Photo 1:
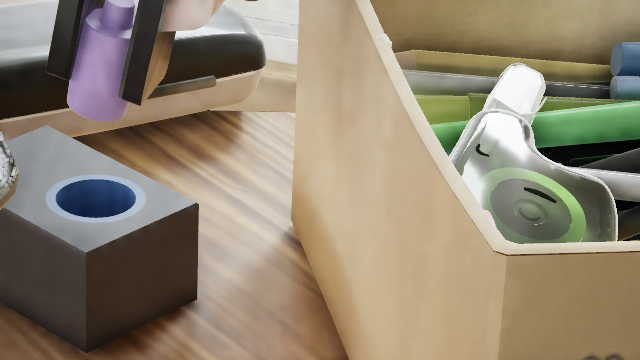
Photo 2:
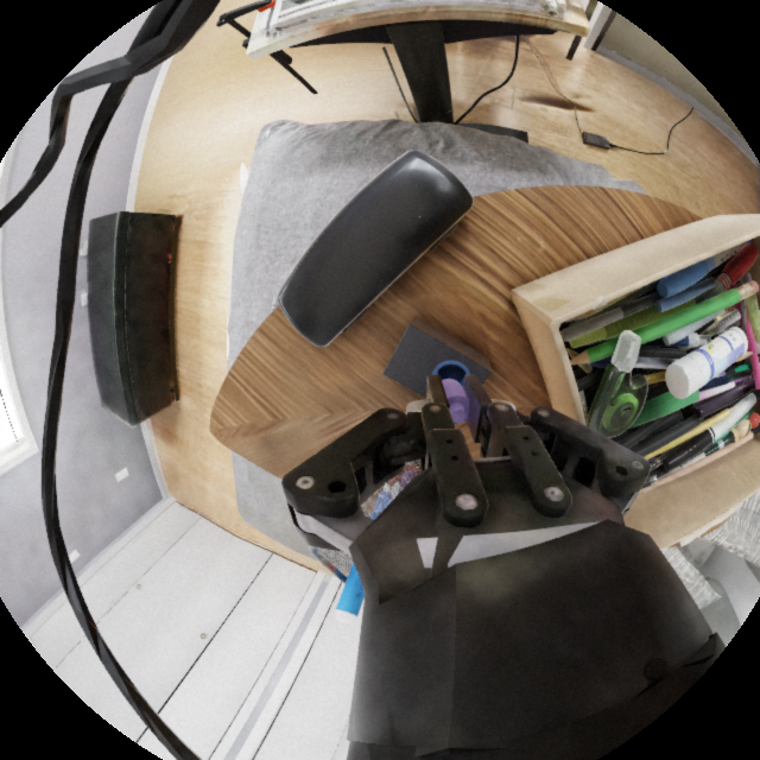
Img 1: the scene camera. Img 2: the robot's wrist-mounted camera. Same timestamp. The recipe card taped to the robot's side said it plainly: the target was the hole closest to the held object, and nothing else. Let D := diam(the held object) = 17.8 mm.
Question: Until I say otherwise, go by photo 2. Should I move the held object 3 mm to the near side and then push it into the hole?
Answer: No. That move goes the wrong way. Swing the held object's rear end 12° left, pivoting on its leading end. Move the held object 3 mm to the far side. Then push it straight in.

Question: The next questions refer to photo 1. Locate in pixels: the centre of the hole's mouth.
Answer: (95, 198)

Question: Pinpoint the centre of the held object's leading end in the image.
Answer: (96, 106)

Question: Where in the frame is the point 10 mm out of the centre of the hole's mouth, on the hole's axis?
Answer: (95, 166)

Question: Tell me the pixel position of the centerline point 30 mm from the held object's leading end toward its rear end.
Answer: (118, 10)

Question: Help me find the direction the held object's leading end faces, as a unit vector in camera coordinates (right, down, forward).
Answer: [-0.24, 0.84, 0.49]

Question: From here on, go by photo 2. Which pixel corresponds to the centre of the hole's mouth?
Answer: (451, 379)

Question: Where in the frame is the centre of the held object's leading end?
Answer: (448, 391)

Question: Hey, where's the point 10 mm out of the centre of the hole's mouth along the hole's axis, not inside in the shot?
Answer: (450, 385)

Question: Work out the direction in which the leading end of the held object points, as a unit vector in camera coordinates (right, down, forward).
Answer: [0.06, -0.36, 0.93]

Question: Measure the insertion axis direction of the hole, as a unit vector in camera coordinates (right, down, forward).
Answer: [0.25, -0.37, 0.89]

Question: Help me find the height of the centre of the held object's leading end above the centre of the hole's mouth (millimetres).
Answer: 27 mm

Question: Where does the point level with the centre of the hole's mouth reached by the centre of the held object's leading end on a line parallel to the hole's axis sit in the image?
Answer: (450, 375)

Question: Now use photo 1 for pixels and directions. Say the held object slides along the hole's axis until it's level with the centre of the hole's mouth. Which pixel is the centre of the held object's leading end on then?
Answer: (96, 192)
